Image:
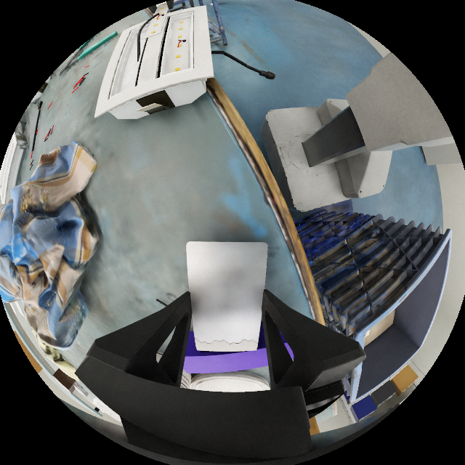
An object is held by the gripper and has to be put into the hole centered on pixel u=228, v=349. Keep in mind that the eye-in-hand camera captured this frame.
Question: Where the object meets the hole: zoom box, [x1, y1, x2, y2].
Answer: [90, 210, 290, 410]
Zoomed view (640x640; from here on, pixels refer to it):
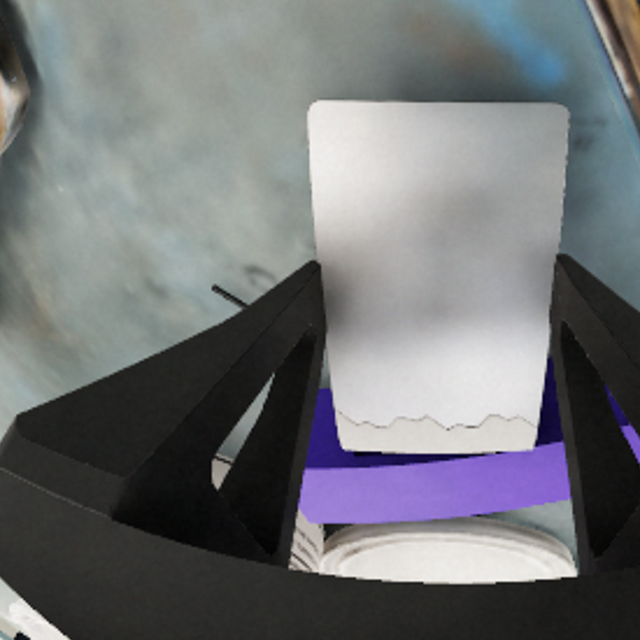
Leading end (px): (437, 451)
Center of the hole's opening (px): (442, 445)
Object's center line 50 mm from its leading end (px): (437, 300)
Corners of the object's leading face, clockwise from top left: (342, 445), (532, 445), (533, 450), (341, 450)
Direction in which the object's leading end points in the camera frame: [-0.02, 0.99, 0.13]
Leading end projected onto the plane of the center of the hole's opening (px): (443, 466)
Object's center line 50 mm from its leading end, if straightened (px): (386, 308)

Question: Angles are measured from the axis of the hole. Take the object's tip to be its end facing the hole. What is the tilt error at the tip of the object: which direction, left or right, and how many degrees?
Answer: Left, 13°

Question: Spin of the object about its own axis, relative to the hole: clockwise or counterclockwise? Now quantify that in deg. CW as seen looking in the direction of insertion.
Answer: Counterclockwise, 1 degree

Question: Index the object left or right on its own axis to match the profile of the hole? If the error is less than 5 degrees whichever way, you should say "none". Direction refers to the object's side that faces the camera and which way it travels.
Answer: none

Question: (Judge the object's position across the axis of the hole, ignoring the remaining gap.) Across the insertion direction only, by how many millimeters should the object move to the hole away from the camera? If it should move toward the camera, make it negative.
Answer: +7.8 mm

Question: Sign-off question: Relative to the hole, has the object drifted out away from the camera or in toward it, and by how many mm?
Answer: In toward the camera, 7.8 mm
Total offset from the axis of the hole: 8.0 mm
